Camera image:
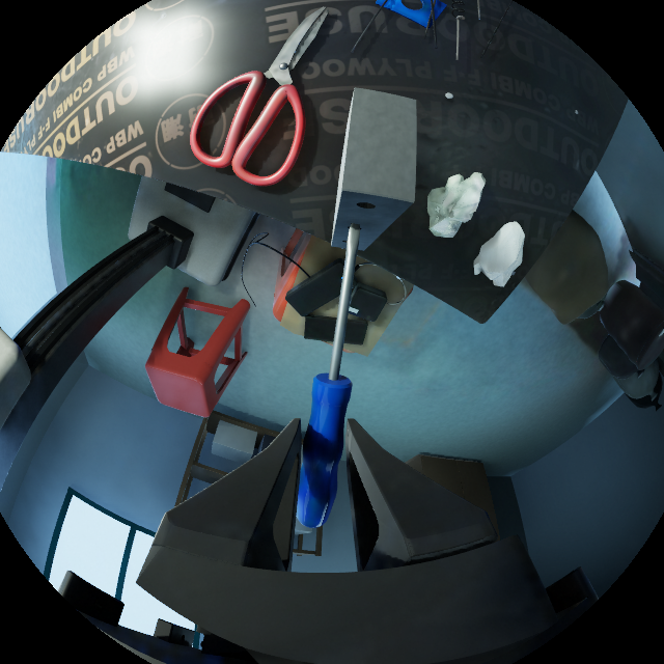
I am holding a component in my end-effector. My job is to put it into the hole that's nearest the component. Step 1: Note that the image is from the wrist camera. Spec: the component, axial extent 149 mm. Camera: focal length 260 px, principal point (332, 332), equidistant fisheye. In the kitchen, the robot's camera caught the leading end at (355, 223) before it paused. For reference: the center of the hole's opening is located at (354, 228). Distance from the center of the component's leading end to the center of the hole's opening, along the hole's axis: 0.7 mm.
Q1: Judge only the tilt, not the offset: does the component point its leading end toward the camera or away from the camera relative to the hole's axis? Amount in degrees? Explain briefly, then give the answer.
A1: If it were straight, the component would be seen about 74° from end-on
It's seen about 74° from end-on
Its tail end leans 74 - 74 = 0°
Answer: 0°

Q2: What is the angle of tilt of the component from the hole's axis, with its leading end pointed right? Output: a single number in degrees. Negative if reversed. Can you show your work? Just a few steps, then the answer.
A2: Leading end at (355, 223)
50 mm back along its center line: (337, 349)
If it were straight, that would be at (341, 349)
The difference has a component of 3.1 px left
At about 2.53 px/mm, that's 3.1 / 2.53 = 1.2 mm
Its tail end leans asin(1.2 / 50) = 1° that way, so its leading end points right
Answer: 1

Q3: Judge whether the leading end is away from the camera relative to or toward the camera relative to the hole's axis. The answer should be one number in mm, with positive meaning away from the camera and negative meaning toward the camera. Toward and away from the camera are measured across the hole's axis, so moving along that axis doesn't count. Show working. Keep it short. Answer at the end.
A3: Leading end at (355, 223), hole at (354, 228)
Gap along the axis ≈ 0.7 mm
Pushed straight in, it lands at (355, 222)
Its miss has a component of 6.1 px toward the camera
Scale that way ≈ 0.64 px/mm
Offset = 6.1 / 0.64 = 9.5 mm
Answer: -9.5

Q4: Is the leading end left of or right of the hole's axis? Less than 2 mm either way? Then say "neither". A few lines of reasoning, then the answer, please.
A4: Leading end at (355, 223), hole at (354, 228)
Gap along the axis ≈ 0.7 mm
Pushed straight in, it lands at (355, 222)
Its miss has a component of 0.5 px right
Scale that way ≈ 2.45 px/mm
Offset = 0.5 / 2.45 = 0.2 mm
Answer: neither
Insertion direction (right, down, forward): [0.11, -0.98, -0.14]
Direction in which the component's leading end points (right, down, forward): [0.14, -0.98, -0.15]
